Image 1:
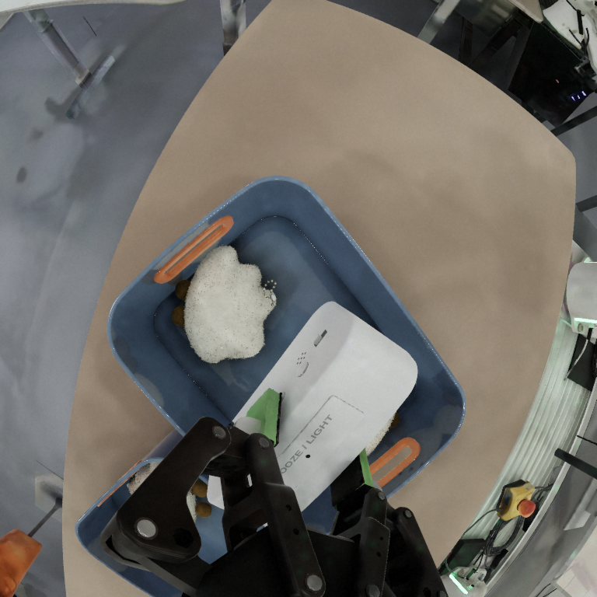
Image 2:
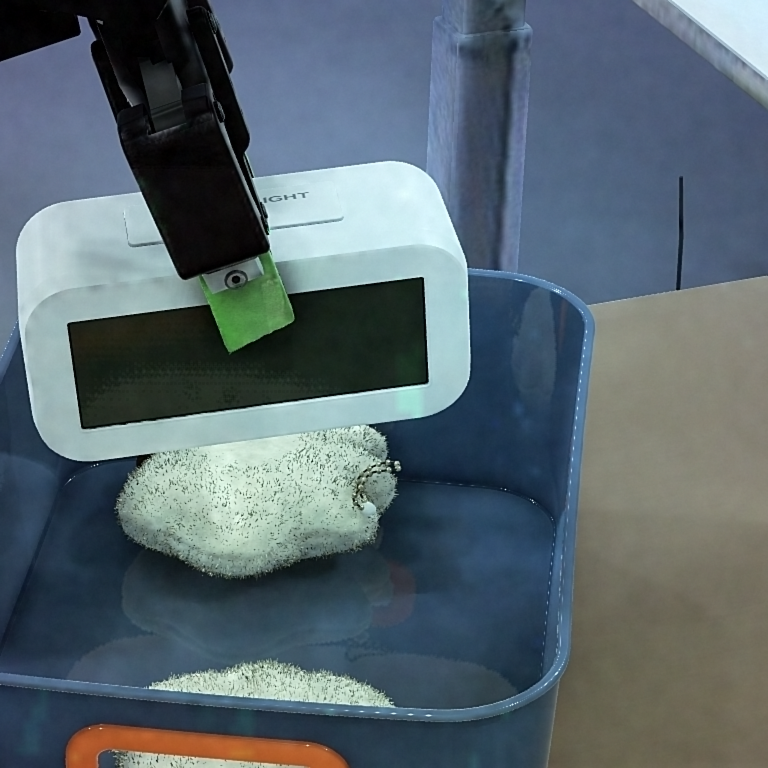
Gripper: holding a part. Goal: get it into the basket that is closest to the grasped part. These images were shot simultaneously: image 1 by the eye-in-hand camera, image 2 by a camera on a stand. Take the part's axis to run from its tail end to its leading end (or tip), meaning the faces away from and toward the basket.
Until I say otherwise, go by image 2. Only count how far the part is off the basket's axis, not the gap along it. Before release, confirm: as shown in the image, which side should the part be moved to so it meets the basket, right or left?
Right
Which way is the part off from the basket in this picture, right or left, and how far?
Left, 7.5 mm
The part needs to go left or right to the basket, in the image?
Right
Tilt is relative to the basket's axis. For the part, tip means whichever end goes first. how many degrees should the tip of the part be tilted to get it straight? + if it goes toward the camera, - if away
+8°
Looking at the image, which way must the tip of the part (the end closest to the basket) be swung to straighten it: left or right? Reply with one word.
left
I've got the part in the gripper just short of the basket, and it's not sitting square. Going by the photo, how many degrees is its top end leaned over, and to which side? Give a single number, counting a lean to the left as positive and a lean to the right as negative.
5°
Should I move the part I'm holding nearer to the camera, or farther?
I should move it nearer.
